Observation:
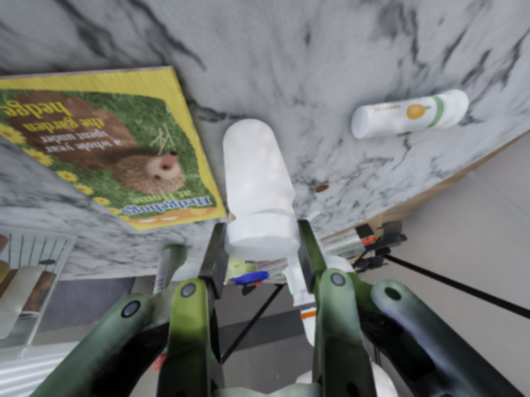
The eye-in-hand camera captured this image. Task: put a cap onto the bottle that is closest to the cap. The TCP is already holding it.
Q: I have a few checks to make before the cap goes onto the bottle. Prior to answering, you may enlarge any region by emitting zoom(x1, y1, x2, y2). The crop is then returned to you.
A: zoom(180, 140, 330, 290)
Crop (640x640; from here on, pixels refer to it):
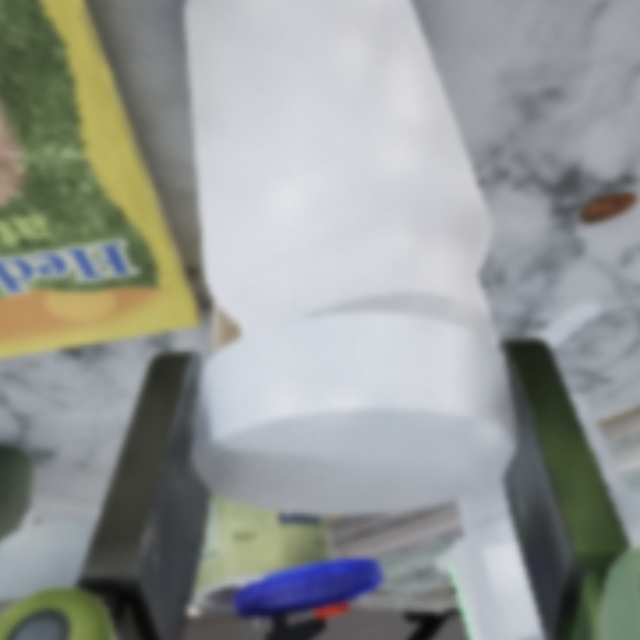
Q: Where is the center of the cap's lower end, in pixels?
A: (355, 388)
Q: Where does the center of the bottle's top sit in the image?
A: (372, 361)
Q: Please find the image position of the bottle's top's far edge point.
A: (380, 408)
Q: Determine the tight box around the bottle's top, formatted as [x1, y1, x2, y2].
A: [245, 293, 495, 413]
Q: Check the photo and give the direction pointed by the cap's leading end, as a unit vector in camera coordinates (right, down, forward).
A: [-0.05, -0.82, 0.57]
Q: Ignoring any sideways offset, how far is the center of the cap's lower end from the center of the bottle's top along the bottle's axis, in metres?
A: 0.0061 m
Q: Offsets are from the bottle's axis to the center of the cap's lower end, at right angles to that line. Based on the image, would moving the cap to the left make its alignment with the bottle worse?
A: Yes
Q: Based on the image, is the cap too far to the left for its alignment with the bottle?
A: Yes
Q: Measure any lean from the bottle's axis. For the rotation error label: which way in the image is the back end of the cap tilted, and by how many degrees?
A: Left, 8°
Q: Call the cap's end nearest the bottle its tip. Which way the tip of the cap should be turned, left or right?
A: It should be turned to the left.
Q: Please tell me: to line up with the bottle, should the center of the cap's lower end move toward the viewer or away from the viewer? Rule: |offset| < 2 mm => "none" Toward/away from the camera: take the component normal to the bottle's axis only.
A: away
